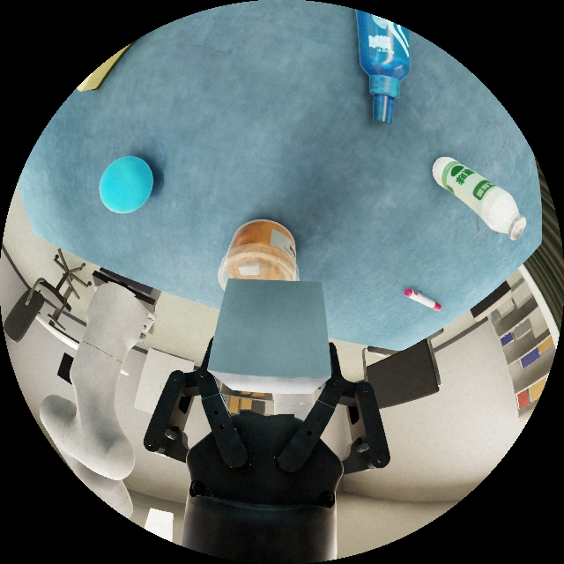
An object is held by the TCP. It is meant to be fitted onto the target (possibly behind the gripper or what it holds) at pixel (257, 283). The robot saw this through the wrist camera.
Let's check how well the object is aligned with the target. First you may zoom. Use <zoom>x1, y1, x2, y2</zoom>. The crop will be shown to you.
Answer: <zoom>160, 160, 430, 430</zoom>
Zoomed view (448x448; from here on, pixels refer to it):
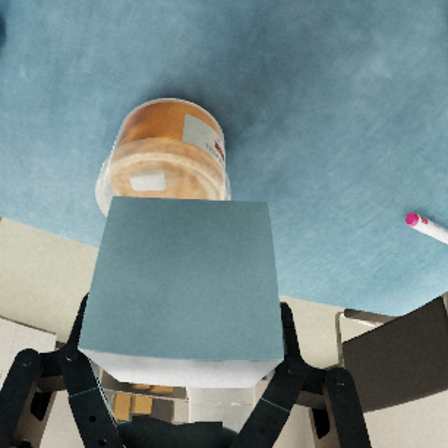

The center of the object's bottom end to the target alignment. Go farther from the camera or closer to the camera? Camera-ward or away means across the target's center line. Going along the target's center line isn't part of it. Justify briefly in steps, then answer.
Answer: Leading end at (190, 242), target at (161, 205)
Gap along the axis ≈ 35.4 mm
Pushed straight on, it lands at (193, 192)
Its miss has a component of 16.4 px closer to the camera
Scale that way ≈ 1.08 px/mm
Offset = 16.4 / 1.08 = 15.2 mm
=> Farther

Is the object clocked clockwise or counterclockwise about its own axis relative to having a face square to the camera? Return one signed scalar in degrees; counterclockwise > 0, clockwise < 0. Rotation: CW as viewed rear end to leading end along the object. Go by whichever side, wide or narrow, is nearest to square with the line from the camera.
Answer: 2

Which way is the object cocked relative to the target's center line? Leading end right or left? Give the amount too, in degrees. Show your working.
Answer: Leading end at (190, 242)
50 mm back along its center line: (184, 334)
If it were straight, that would be at (184, 334)
The difference has a component of 0.3 px right
At about 2.25 px/mm, that's 0.3 / 2.25 = 0.1 mm
Its rear end leans asin(0.1 / 50) = 0° that way
=> 0 degrees
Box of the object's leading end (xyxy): [112, 195, 268, 274]
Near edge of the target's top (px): (164, 152)
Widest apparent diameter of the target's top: 136 px
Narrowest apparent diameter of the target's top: 89 px
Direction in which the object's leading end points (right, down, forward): [0.03, -0.76, 0.65]
